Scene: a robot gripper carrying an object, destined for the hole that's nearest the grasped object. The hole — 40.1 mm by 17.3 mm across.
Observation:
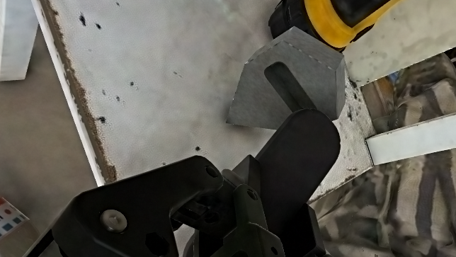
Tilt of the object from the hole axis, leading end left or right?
right
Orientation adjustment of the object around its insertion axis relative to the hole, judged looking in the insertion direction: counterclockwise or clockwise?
clockwise
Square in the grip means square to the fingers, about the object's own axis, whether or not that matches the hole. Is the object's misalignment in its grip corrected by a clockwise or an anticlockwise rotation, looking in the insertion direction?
Anticlockwise
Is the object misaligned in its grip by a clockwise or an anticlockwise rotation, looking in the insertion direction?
Clockwise
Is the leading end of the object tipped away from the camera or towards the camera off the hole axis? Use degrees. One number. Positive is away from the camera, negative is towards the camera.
-21
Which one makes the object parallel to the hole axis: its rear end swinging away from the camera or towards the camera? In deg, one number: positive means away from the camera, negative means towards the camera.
-21
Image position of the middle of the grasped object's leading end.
(326, 120)
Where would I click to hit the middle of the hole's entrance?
(291, 92)
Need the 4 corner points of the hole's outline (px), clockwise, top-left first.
(260, 70), (281, 58), (320, 113), (299, 121)
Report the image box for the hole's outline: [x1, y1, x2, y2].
[260, 58, 320, 121]
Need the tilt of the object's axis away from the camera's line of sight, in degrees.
63°
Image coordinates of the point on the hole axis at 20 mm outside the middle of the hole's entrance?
(277, 112)
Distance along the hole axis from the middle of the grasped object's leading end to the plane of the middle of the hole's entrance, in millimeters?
6.2 mm
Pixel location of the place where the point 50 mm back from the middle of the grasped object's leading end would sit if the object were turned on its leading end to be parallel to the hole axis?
(296, 183)
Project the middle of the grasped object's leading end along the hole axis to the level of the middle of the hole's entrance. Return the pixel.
(329, 113)
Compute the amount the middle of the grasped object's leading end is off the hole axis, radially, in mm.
26.5 mm
